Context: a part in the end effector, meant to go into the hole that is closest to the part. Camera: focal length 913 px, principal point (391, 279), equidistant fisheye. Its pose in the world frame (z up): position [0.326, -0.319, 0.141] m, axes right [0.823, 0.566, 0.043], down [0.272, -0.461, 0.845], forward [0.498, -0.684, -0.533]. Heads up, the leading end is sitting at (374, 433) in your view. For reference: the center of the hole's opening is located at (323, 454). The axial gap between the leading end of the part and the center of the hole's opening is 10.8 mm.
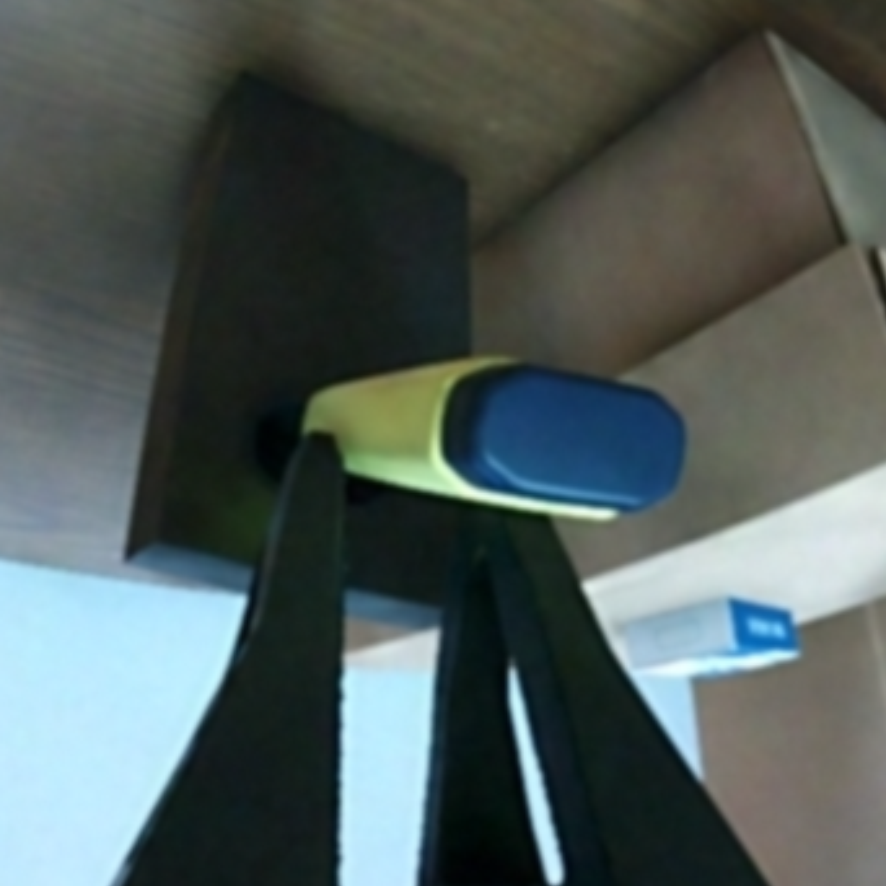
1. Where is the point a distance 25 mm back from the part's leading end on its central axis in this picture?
(411, 434)
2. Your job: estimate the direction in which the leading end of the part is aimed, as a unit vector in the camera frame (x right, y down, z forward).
[-0.23, 0.15, 0.96]
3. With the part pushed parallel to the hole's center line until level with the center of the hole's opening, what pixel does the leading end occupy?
(340, 453)
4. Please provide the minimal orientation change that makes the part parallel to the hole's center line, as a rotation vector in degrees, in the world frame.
[-24, 0, -20]
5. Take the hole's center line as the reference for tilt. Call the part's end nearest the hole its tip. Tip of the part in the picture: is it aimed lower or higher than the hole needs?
higher
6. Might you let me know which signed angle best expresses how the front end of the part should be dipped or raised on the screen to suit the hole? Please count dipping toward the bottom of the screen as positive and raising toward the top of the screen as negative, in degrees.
+6°
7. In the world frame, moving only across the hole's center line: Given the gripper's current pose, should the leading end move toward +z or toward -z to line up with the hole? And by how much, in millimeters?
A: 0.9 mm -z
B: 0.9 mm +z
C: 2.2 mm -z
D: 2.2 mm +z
B
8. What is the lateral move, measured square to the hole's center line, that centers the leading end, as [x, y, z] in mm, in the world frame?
[-3.5, 0.0, 0.9]
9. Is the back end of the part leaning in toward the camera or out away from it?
toward
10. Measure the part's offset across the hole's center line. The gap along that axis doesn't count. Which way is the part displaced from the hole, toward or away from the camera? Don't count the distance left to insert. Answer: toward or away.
away
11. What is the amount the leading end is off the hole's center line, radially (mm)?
3.6
